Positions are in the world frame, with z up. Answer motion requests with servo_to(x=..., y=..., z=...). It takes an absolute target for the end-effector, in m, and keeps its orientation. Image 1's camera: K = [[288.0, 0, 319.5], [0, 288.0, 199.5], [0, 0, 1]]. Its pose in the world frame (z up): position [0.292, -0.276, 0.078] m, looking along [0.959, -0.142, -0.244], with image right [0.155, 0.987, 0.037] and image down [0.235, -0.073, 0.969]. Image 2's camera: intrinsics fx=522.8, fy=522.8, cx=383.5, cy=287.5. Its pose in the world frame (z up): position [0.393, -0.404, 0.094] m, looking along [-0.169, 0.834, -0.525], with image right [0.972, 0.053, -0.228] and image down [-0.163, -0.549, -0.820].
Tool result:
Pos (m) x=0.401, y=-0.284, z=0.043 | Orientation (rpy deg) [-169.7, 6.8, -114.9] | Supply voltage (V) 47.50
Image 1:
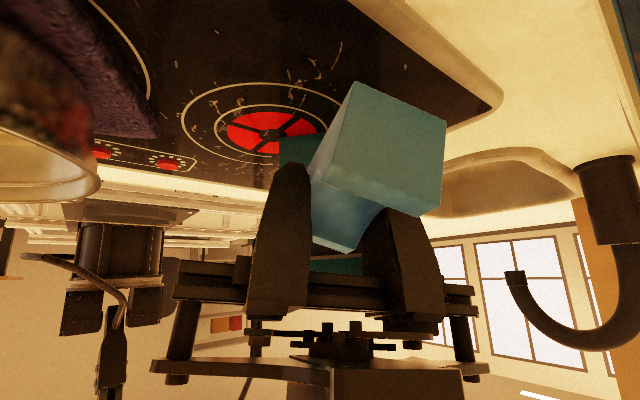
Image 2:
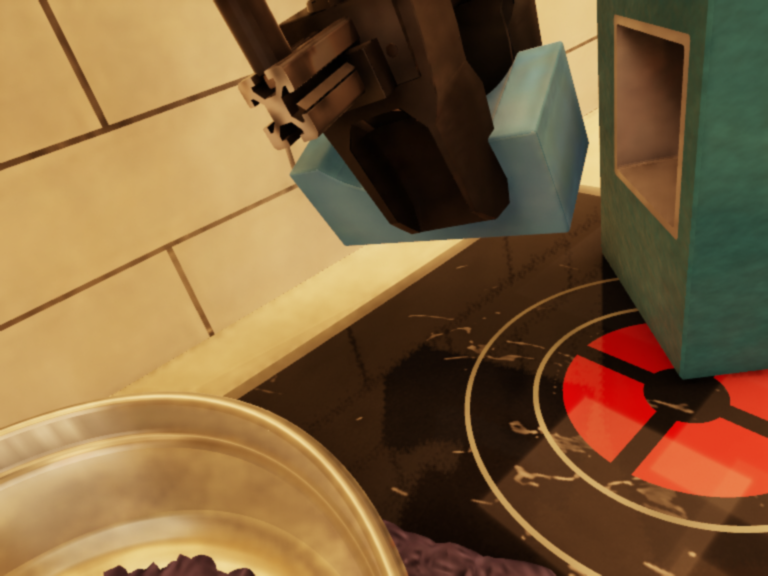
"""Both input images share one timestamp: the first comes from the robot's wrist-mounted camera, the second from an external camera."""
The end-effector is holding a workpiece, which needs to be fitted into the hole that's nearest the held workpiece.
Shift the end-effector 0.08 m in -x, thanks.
servo_to(x=0.321, y=-0.284, z=0.043)
